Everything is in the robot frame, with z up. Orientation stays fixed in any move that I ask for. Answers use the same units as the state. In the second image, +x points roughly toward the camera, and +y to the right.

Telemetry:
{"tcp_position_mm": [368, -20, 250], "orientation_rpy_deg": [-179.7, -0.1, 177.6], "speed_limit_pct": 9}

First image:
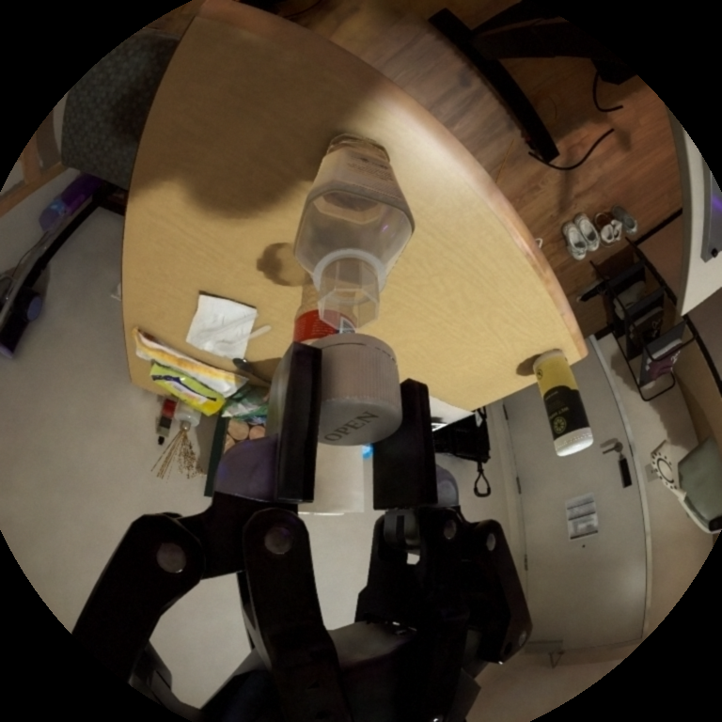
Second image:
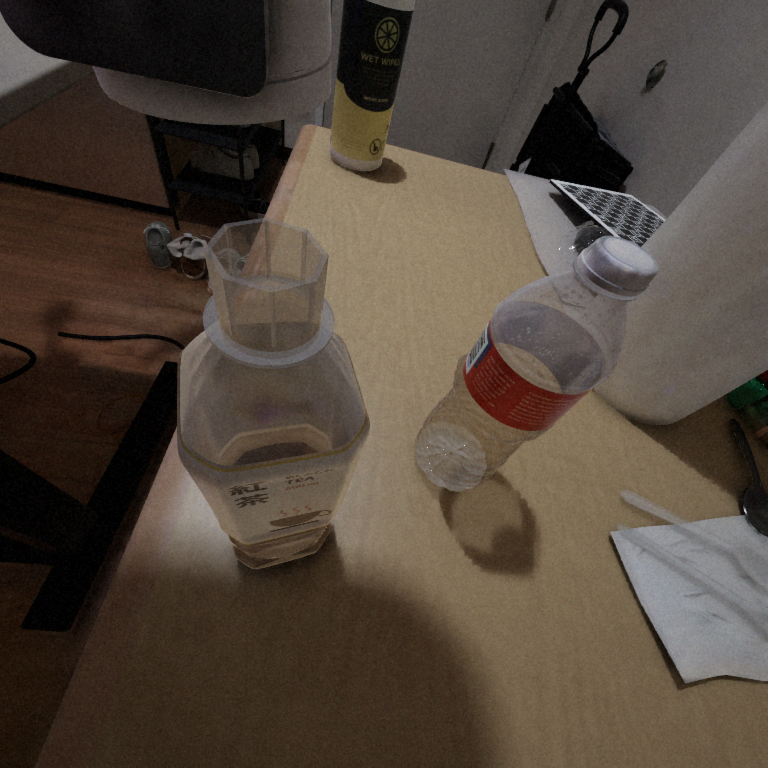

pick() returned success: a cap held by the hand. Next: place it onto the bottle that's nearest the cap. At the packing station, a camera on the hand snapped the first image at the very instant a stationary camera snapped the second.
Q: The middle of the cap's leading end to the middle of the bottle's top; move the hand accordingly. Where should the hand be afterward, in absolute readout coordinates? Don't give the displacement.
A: [366, -15, 220]
